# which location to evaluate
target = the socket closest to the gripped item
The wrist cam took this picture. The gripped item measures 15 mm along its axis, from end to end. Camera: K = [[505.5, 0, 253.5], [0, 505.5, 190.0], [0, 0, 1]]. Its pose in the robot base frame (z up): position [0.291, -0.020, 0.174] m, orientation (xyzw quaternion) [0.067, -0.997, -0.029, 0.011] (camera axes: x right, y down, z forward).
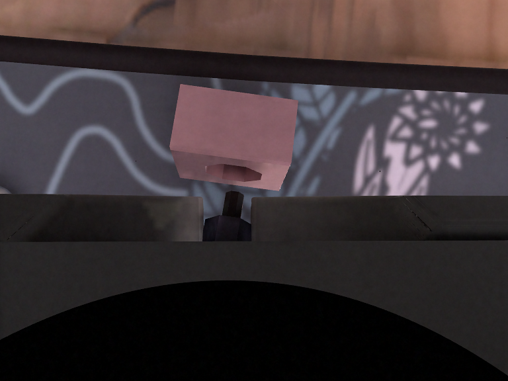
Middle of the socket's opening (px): (233, 173)
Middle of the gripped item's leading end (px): (234, 195)
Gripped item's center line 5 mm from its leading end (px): (231, 217)
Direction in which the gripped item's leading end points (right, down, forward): [0.13, -0.87, 0.47]
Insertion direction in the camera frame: [0.12, -0.96, 0.24]
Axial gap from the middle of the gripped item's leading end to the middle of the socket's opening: 2.9 mm
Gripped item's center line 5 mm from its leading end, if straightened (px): (231, 219)
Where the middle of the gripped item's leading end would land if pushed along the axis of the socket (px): (236, 181)
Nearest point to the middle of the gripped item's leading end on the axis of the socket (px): (231, 187)

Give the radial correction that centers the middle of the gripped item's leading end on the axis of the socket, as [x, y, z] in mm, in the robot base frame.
[0.8, -1.7, 5.7]

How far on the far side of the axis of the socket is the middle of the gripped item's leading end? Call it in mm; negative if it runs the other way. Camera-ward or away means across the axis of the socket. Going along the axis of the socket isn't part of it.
5.9

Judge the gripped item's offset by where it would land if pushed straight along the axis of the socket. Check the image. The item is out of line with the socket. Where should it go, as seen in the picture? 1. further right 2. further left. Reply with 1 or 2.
2

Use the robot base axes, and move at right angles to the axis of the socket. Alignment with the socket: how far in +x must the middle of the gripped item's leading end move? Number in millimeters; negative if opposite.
0.8

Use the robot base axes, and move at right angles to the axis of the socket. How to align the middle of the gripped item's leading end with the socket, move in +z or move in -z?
+z

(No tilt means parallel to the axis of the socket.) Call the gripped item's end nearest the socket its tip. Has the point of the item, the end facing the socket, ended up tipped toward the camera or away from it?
Away from it

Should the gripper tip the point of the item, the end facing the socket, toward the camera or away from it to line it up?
Toward the camera

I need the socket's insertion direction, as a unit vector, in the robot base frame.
[0.00, -0.96, -0.29]
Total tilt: 14 degrees
